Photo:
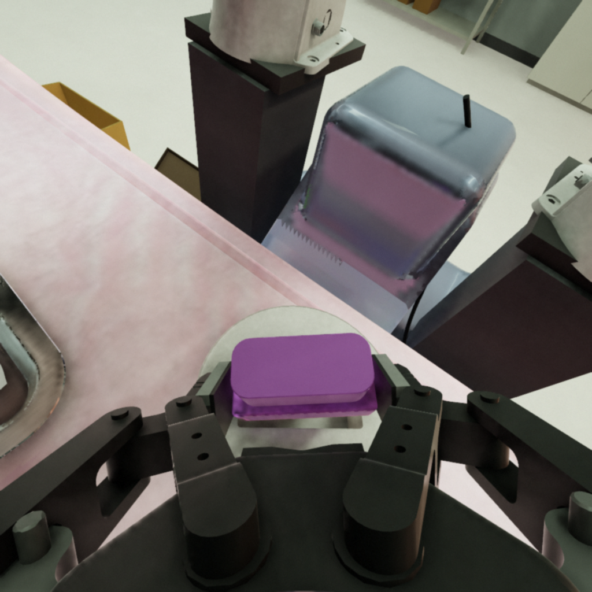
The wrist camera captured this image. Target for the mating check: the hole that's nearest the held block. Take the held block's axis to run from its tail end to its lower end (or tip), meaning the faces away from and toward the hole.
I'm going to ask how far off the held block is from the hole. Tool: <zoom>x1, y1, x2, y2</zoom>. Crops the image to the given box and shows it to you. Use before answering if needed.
<zoom>160, 300, 390, 530</zoom>
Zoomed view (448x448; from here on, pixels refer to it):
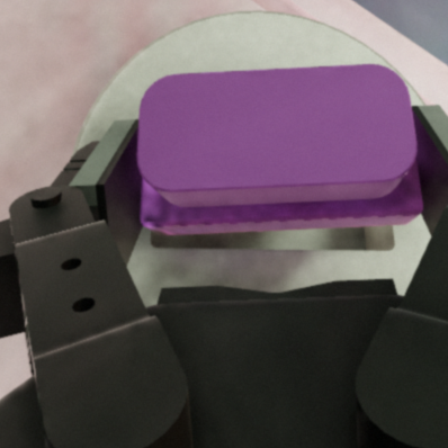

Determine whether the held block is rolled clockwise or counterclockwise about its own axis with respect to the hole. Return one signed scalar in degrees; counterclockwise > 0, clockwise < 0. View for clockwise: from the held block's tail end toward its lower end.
+1

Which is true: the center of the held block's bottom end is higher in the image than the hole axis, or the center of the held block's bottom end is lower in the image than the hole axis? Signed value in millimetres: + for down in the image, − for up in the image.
-2

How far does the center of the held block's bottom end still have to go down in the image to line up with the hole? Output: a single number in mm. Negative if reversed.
+2

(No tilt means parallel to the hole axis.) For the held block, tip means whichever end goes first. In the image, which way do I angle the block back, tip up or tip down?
Tip down

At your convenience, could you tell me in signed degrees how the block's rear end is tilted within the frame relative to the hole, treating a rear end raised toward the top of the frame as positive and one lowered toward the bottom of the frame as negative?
-4°

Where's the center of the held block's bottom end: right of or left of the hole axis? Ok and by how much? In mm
1 mm left

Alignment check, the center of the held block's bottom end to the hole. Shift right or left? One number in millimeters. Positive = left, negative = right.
-1

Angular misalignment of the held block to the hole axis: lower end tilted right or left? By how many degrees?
13° right

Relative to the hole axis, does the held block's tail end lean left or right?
left

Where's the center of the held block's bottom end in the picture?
(279, 165)

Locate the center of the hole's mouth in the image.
(275, 184)

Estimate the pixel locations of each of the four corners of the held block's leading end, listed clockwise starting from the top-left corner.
(160, 111), (395, 100), (412, 224), (154, 236)

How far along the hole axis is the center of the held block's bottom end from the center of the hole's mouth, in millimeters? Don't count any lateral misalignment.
12 mm

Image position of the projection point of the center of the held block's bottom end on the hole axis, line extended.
(284, 173)

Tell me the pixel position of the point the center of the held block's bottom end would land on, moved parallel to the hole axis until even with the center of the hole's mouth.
(271, 177)
